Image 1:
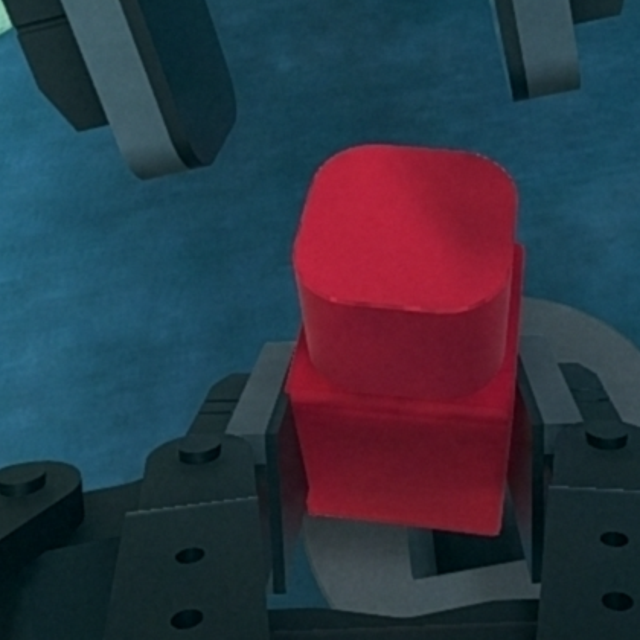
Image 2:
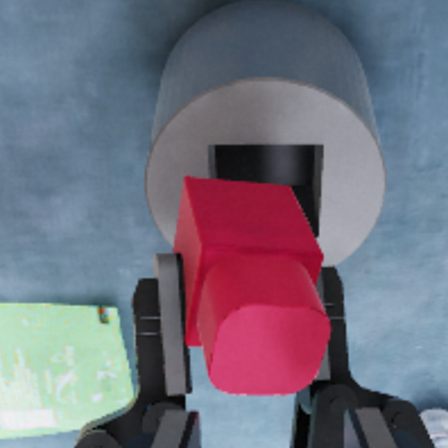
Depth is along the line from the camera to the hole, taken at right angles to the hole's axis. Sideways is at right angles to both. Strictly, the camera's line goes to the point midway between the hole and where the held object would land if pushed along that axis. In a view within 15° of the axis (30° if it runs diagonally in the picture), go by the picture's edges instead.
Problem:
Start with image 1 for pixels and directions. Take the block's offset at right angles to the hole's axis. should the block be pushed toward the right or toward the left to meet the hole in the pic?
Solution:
toward the right
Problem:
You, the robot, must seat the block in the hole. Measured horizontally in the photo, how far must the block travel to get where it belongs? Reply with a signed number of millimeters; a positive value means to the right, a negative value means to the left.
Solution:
+10.4 mm
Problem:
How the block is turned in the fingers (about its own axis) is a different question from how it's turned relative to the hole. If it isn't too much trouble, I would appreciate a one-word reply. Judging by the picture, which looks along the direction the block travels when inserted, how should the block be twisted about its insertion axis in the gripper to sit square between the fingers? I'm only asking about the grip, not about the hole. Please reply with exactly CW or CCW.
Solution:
CCW
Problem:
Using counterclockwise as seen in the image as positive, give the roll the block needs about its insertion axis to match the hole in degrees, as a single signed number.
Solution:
13
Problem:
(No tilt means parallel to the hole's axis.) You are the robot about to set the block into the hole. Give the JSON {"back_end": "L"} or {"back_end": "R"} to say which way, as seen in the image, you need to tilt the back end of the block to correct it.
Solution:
{"back_end": "L"}
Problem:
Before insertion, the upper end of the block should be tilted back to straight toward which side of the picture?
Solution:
Left
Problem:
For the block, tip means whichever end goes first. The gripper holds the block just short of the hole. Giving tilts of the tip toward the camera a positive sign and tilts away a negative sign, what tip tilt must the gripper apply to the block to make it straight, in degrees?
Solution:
-2°
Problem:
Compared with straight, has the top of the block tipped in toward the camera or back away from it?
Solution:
It has tipped 2 degrees back away from the camera.
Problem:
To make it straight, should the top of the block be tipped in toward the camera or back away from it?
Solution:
It should be tipped 2 degrees in toward the camera.
